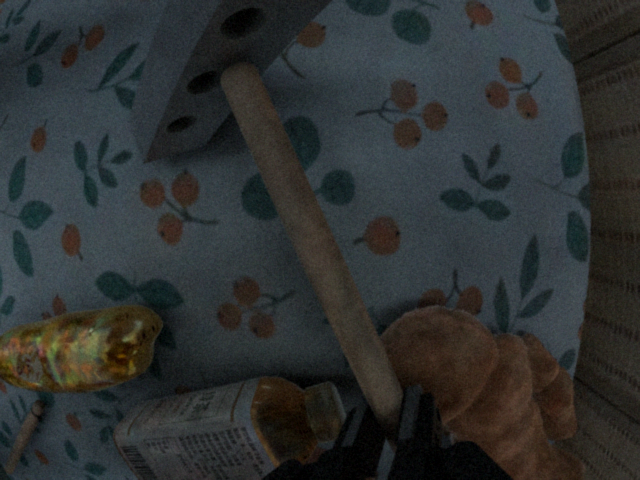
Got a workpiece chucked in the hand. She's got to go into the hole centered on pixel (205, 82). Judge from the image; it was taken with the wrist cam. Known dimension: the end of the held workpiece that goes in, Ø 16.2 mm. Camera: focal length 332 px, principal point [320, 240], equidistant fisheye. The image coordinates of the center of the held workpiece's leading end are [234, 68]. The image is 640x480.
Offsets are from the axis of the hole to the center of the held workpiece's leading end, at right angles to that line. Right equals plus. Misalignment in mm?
14.1 mm
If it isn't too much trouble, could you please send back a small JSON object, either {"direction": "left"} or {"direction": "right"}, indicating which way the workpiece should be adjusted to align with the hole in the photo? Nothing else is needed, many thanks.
{"direction": "left"}
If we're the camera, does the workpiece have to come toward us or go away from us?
away from us
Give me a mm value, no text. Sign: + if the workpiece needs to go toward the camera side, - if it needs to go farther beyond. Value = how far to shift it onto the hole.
-3.4
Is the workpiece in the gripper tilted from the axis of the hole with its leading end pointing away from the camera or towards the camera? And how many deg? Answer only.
1 degree away
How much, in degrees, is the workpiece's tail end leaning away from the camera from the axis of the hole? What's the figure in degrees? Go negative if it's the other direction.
-1
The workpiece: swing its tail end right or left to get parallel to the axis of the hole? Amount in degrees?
0 degrees
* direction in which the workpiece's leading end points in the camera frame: [-0.42, -0.91, -0.07]
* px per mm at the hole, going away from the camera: 1.0
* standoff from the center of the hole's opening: 1.1 mm
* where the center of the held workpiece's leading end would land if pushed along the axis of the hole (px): [233, 66]
